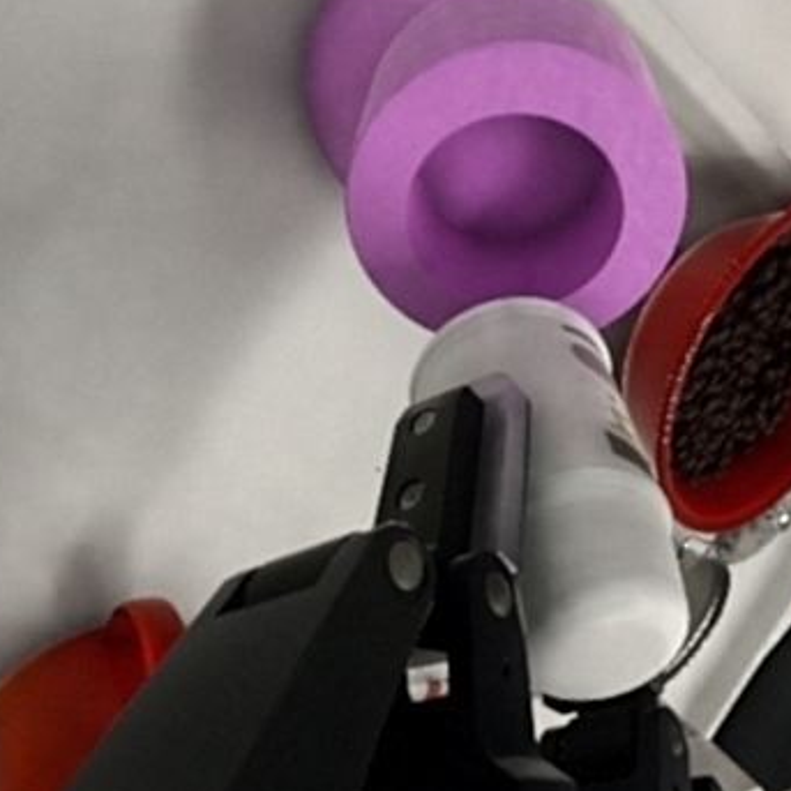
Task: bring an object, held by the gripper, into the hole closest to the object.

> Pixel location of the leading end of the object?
(509, 386)

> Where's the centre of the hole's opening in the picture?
(514, 221)

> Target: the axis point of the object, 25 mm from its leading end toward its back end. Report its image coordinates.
(535, 459)

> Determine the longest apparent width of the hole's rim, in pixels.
219 px

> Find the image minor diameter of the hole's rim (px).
195 px

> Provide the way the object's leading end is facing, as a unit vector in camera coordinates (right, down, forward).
[-0.18, -0.60, 0.78]

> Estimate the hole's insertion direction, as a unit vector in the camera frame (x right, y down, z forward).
[0.01, -0.70, 0.71]

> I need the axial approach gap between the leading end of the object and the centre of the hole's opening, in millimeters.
19 mm

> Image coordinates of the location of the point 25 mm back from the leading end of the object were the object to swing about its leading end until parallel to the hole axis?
(512, 471)

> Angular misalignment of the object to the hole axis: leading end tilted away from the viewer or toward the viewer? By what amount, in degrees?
away, 6°

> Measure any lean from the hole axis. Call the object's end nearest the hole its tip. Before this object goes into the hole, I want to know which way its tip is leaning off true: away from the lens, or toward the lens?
Away from the lens

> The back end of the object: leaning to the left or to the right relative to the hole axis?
right

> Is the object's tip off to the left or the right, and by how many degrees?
The left, 11°

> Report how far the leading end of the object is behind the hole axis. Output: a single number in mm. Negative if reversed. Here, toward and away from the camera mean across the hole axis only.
30

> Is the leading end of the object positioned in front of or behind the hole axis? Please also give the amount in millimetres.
behind, 30 mm

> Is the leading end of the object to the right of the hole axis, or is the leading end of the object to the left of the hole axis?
left

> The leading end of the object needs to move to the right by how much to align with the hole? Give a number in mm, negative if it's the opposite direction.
2

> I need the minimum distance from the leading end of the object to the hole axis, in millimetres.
30 mm
